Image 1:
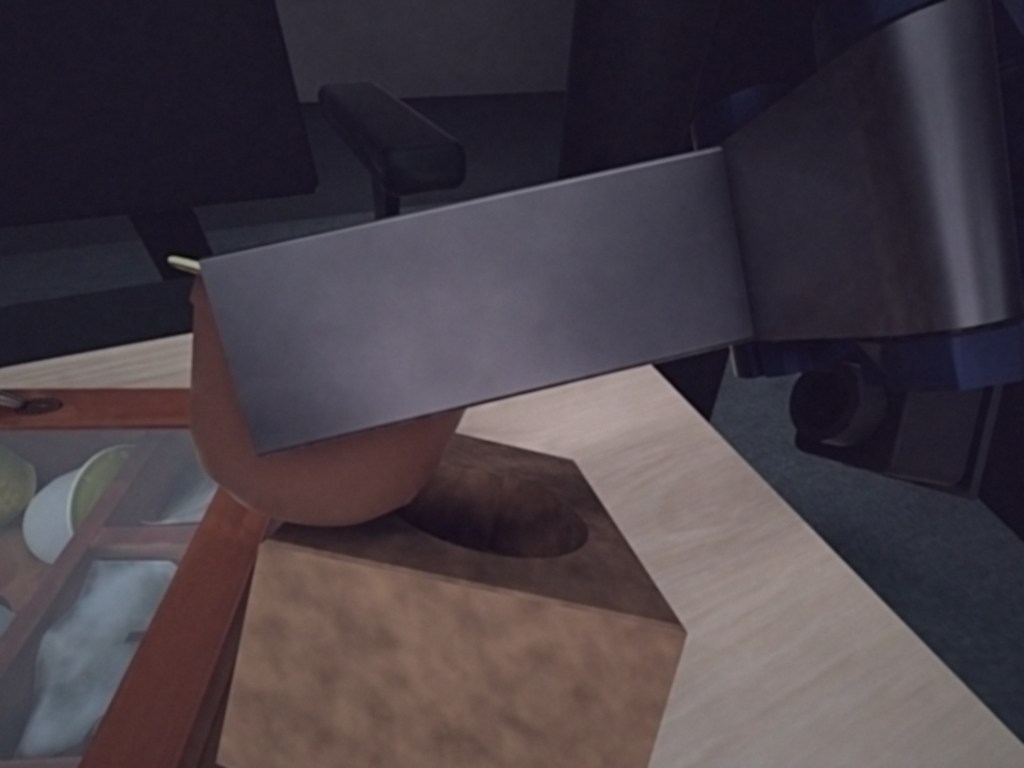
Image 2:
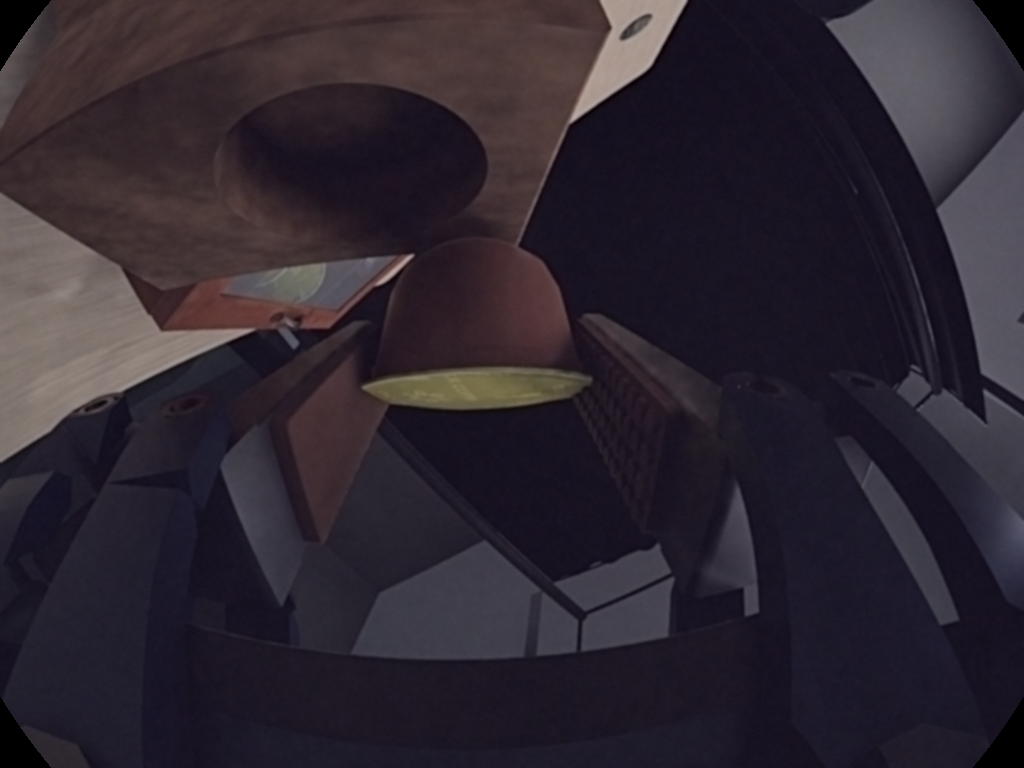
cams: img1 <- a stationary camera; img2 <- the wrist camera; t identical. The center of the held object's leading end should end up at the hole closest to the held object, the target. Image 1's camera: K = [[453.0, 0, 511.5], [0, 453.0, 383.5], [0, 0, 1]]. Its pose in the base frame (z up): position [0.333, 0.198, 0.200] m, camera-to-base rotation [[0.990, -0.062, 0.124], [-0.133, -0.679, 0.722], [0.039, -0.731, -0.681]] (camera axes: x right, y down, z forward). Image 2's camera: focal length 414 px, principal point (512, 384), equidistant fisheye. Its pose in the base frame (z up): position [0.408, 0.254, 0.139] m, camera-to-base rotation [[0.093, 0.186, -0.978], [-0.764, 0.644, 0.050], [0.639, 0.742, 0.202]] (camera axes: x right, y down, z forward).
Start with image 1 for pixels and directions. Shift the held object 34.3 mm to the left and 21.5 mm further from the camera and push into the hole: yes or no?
No. That move goes the wrong way. Swing the held object's back end 3° to the left and 3° nearer to the camera, pivoting on its leading end. Move the held object 34.3 mm to the right and 21.5 mm further from the camera. Then push it straight in.
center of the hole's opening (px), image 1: (486, 503)
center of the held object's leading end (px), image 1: (307, 503)
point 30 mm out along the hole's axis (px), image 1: (516, 378)
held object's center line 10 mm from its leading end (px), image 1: (322, 449)
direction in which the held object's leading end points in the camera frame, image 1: [-0.28, 0.96, 0.02]
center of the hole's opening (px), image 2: (349, 183)
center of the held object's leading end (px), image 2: (474, 255)
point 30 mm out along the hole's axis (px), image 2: (345, 349)
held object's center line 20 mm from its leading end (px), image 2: (476, 333)
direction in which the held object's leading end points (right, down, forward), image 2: [-0.04, -0.99, 0.15]
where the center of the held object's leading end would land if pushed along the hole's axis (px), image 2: (474, 248)
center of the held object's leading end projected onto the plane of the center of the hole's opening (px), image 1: (305, 514)
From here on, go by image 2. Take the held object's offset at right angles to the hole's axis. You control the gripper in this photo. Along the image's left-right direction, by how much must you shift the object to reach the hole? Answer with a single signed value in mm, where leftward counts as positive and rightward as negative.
+25.5 mm
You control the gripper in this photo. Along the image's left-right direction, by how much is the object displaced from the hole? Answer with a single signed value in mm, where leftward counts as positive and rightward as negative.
-25.5 mm
